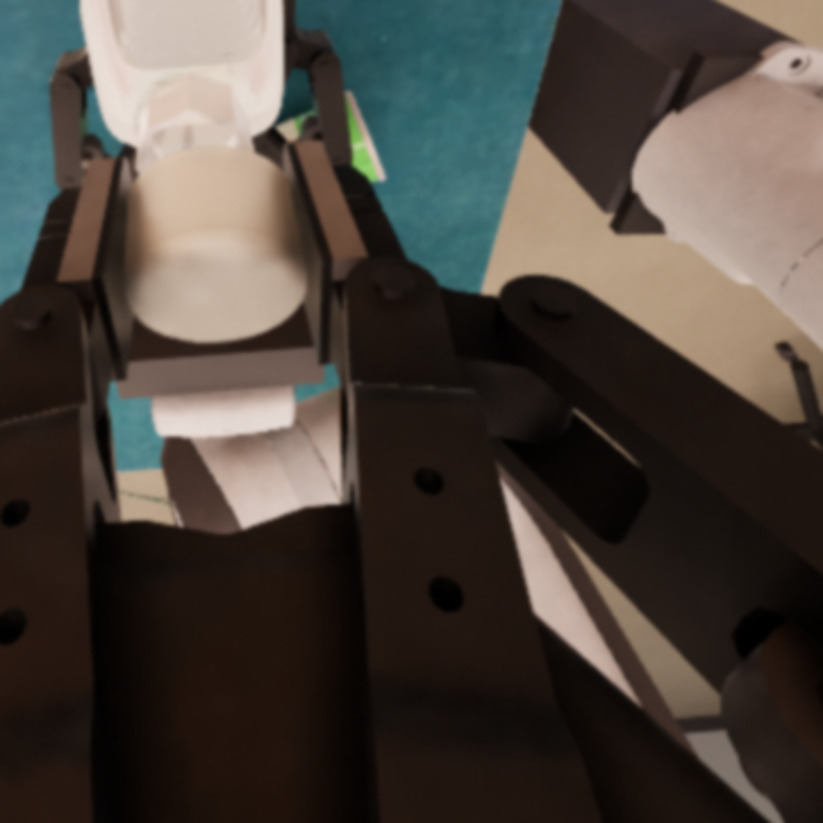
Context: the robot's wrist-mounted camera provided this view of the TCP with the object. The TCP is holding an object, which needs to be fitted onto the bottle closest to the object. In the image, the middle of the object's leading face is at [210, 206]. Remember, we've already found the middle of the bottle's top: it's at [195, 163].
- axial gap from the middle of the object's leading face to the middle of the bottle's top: 19 mm
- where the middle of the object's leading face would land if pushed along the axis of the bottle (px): [207, 152]
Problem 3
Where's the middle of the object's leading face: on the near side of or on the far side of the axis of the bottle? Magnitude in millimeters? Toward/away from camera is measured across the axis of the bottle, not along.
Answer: near side, 3 mm
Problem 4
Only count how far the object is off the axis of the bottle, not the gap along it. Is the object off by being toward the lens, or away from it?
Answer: Toward the lens, 3 mm.
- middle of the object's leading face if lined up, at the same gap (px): [196, 218]
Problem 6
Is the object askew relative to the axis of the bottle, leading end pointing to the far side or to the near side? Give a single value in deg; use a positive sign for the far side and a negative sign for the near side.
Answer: -10
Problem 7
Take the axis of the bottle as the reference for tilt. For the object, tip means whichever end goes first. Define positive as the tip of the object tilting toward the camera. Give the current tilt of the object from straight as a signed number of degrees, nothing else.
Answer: 10
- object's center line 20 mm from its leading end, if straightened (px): [214, 280]
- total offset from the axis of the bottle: 4 mm
